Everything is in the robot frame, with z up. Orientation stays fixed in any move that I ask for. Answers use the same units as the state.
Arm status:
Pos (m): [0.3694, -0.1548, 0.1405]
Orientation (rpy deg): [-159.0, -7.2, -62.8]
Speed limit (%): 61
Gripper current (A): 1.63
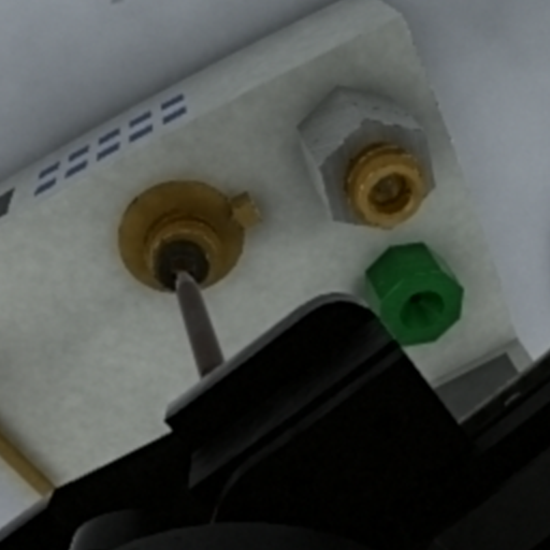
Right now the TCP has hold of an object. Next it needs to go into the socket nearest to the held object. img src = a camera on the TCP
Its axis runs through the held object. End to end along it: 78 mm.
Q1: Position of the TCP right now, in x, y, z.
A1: [0.3694, -0.1548, 0.1405]

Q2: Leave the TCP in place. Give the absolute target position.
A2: [0.3694, -0.1548, 0.1405]
